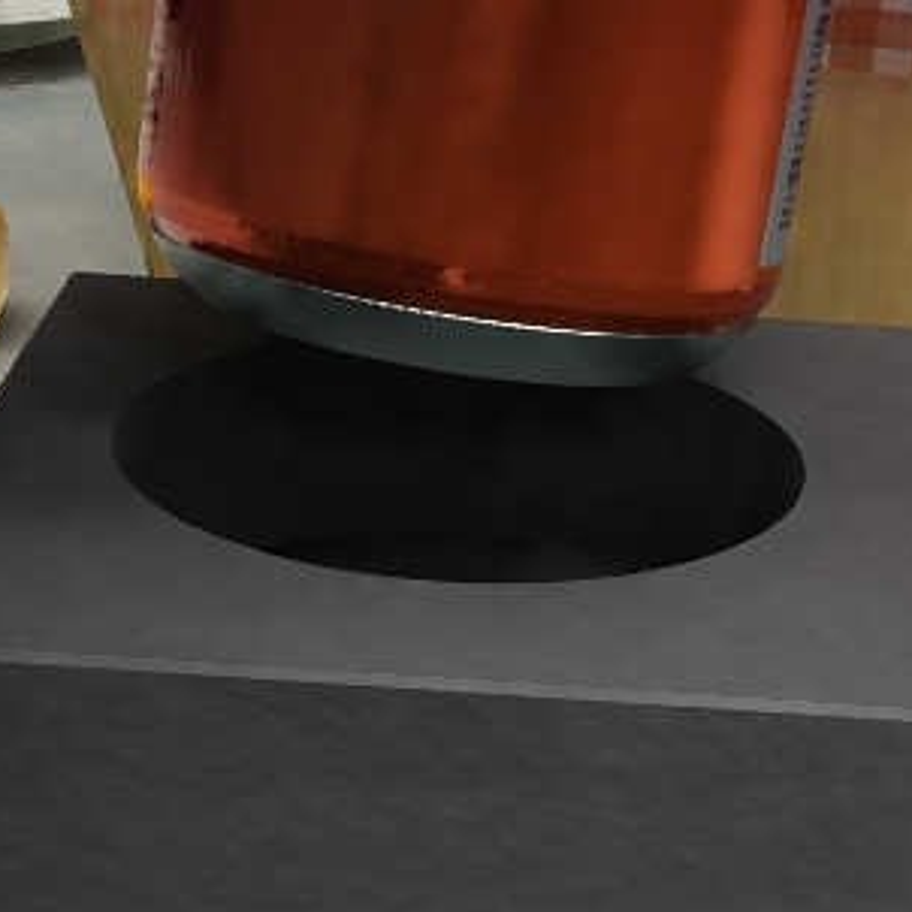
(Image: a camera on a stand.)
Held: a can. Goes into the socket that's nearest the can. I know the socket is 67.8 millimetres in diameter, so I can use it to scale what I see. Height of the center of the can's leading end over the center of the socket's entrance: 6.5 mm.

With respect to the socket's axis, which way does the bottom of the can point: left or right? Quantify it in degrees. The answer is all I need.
Left, 6 deg

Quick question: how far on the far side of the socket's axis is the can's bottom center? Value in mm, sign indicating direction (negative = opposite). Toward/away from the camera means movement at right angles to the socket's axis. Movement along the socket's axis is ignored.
17.2

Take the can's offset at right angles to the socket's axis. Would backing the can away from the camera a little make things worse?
Yes

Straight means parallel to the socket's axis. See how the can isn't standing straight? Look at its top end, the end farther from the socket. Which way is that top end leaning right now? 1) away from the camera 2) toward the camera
1

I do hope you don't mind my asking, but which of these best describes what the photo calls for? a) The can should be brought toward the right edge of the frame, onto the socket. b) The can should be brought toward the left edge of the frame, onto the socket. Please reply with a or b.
a

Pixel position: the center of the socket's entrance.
(461, 444)

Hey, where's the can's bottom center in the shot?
(446, 324)

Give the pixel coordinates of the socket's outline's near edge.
(456, 583)

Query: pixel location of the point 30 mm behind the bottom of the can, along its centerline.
(491, 29)

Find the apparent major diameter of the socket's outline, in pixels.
693 px

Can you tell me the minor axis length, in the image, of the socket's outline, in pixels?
248 px

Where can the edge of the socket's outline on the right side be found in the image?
(804, 461)

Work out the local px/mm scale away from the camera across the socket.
3.6

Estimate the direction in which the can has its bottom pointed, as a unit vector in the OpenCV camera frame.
[-0.17, 0.94, 0.29]

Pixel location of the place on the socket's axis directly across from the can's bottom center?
(464, 381)

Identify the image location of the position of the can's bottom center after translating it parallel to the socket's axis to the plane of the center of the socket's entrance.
(443, 384)

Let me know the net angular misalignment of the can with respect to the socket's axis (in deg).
10 deg
